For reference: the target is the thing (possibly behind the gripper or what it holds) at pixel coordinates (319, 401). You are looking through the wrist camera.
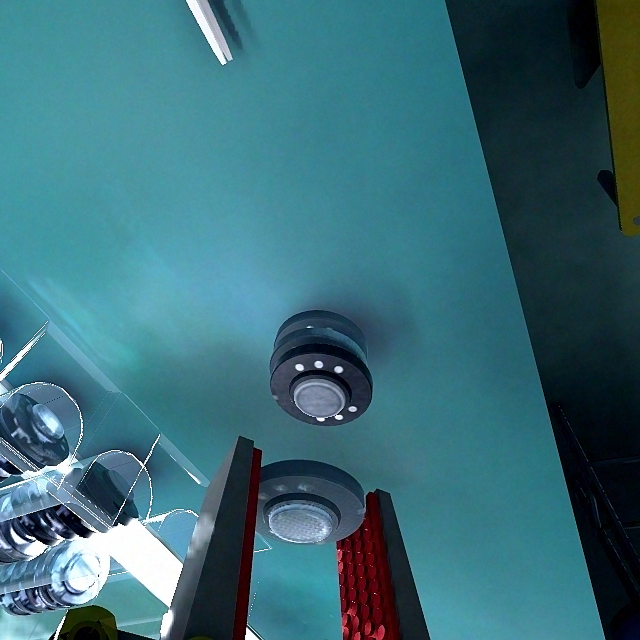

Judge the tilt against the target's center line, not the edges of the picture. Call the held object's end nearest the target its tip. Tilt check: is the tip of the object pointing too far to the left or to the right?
left

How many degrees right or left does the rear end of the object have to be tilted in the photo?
5° left.

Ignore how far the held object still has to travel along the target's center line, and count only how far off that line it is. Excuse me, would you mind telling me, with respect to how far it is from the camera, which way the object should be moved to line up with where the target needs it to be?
Nearer the camera

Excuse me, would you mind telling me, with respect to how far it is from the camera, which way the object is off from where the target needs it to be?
Too far from the camera
